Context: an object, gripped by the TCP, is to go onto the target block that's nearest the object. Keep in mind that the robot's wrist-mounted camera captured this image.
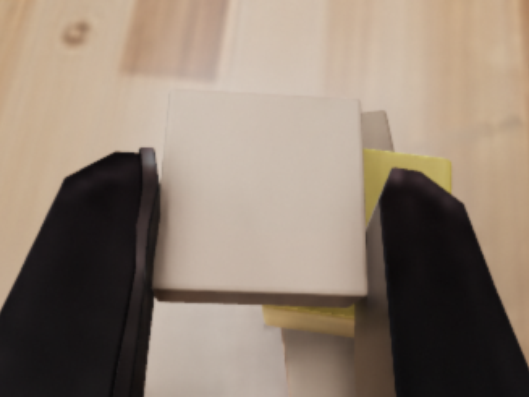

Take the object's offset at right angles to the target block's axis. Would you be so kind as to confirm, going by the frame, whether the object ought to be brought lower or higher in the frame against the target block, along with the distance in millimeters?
Lower, 3 mm
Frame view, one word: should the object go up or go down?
down
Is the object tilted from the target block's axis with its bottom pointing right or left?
Left
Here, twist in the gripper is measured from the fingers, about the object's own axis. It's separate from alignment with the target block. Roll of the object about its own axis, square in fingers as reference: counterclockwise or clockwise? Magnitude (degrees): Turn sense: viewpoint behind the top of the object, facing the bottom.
2° counterclockwise
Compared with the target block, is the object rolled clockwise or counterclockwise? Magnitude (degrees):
6° counterclockwise
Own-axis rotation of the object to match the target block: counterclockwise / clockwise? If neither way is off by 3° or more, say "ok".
Clockwise
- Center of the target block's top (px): (360, 227)
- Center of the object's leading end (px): (256, 209)
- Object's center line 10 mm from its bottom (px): (261, 193)
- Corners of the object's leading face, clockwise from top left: (171, 119), (345, 128), (350, 308), (155, 302)
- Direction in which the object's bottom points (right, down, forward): [-0.10, 0.46, 0.88]
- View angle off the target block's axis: 14°
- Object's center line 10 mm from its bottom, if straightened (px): (254, 192)
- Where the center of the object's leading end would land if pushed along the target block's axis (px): (257, 212)
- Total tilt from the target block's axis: 6°
